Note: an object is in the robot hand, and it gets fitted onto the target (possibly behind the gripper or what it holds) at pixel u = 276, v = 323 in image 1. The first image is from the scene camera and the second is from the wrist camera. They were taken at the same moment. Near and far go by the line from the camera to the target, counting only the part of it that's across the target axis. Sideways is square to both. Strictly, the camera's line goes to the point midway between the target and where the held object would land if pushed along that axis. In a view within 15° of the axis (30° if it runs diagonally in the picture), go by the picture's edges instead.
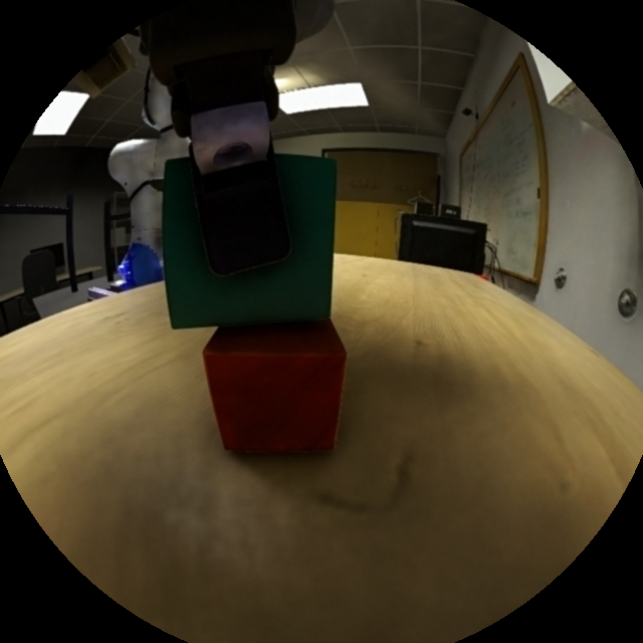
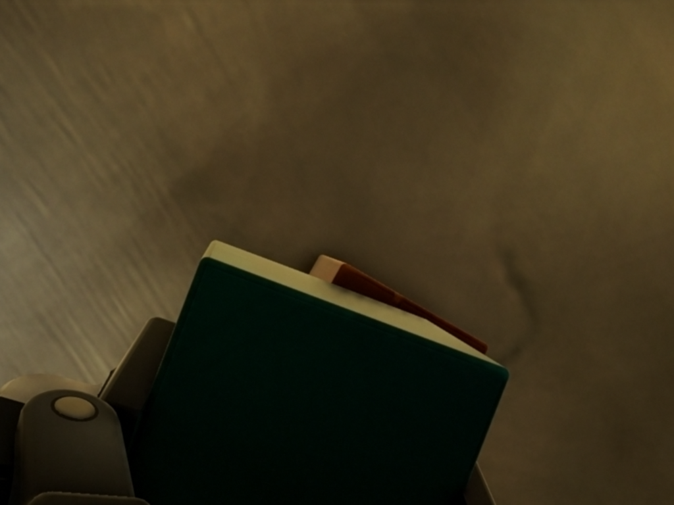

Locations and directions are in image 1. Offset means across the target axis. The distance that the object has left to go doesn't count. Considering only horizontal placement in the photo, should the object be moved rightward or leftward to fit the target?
It should be moved rightward.

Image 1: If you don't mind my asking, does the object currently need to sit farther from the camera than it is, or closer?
closer

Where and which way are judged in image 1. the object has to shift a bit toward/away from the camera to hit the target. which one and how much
toward, 19.1 mm
